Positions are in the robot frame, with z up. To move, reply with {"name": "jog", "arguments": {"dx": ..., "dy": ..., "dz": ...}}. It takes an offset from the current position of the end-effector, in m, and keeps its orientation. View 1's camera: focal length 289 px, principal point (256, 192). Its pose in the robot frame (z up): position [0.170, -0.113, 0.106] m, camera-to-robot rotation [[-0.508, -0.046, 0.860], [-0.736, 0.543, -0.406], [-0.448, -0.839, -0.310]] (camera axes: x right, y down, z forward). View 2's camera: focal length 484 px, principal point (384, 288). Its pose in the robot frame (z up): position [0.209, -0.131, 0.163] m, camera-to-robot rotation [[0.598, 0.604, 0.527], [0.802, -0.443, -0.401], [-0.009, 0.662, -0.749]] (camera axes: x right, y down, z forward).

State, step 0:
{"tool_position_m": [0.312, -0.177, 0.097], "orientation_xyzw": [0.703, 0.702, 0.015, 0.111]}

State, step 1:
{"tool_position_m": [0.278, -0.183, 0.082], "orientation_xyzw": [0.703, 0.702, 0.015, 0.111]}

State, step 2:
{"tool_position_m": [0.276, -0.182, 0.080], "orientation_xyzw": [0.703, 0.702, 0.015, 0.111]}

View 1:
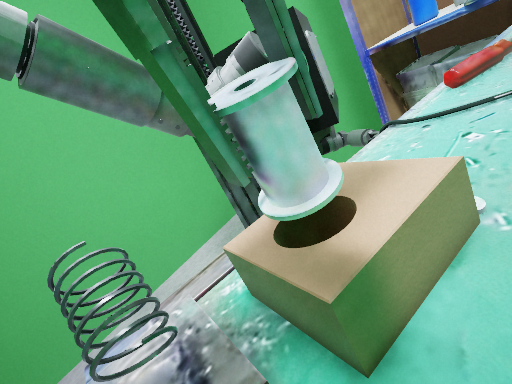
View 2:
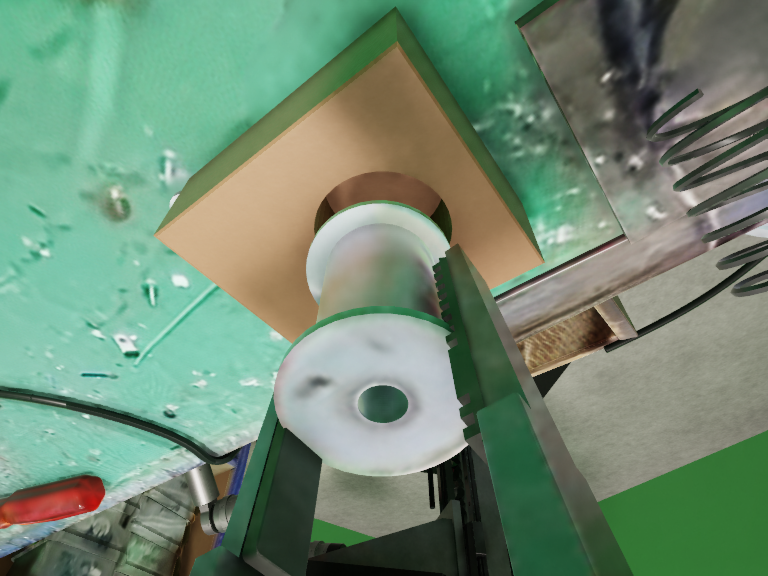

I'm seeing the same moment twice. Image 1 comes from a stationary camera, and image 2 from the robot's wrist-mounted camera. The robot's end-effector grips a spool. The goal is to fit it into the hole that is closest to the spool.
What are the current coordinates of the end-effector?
[0.276, -0.182, 0.080]
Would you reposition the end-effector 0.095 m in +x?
{"name": "jog", "arguments": {"dx": 0.095, "dy": 0.000, "dz": 0.000}}
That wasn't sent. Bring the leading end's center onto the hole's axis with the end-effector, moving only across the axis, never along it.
{"name": "jog", "arguments": {"dx": 0.000, "dy": 0.001, "dz": 0.000}}
